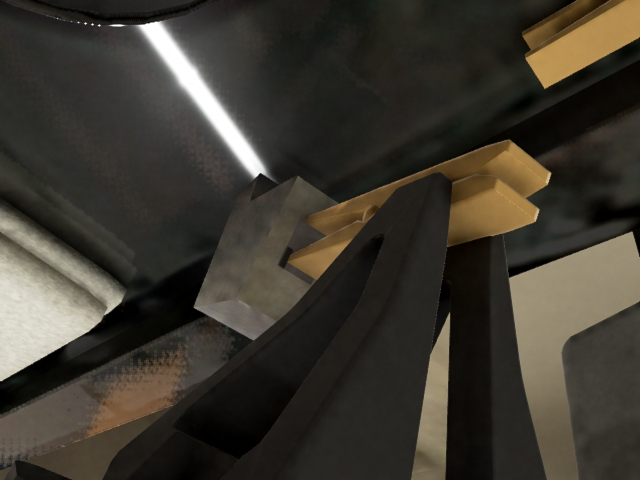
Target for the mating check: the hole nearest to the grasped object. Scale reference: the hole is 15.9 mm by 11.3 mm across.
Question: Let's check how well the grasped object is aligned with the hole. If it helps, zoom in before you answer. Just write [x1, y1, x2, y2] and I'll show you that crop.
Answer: [250, 200, 370, 320]
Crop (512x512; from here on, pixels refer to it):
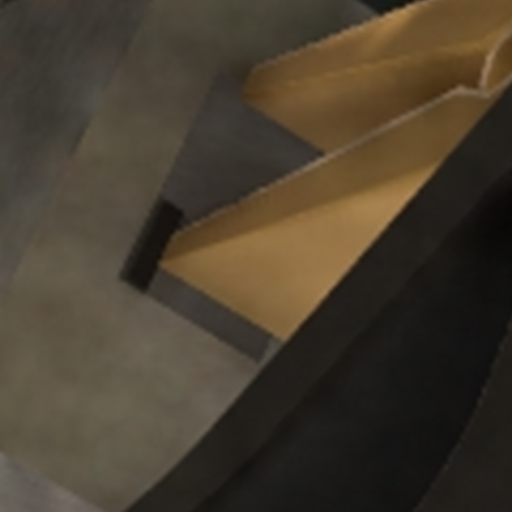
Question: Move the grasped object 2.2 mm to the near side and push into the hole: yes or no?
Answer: Yes. It's already straight, so go ahead.
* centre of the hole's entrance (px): [239, 215]
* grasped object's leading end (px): [270, 205]
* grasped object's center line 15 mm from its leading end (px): [381, 169]
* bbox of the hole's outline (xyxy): [117, 68, 354, 364]
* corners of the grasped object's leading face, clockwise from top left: [252, 68], [377, 148], [289, 344], [158, 265]
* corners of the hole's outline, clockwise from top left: [219, 68], [354, 156], [259, 364], [117, 277]
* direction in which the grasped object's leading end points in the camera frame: [-0.45, 0.15, 0.88]
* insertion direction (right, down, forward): [-0.46, 0.15, 0.88]
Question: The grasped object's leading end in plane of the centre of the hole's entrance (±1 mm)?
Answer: yes
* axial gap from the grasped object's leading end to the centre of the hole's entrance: 0.5 mm
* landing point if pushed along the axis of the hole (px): [267, 206]
